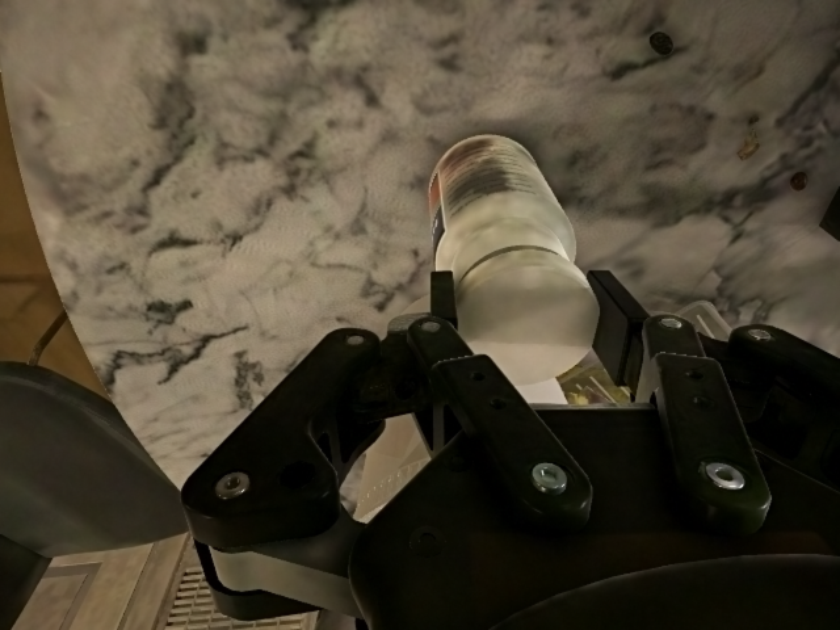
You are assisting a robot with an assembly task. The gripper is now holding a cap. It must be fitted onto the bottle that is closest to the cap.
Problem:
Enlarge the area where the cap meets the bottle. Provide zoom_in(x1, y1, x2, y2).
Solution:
zoom_in(400, 190, 650, 440)
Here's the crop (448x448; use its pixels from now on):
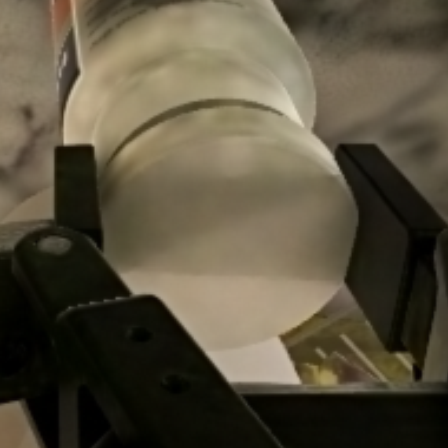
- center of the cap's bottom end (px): (213, 219)
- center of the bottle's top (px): (208, 196)
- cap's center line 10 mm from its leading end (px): (223, 252)
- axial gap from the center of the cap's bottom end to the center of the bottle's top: 3.3 mm
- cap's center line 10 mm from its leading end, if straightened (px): (223, 253)
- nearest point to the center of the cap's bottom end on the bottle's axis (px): (211, 206)
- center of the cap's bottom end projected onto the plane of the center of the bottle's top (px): (210, 209)
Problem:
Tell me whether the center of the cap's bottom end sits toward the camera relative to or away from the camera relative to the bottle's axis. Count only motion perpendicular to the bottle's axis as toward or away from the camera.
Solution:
away
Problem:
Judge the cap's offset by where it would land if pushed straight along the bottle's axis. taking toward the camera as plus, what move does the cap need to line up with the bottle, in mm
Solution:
+3.0 mm
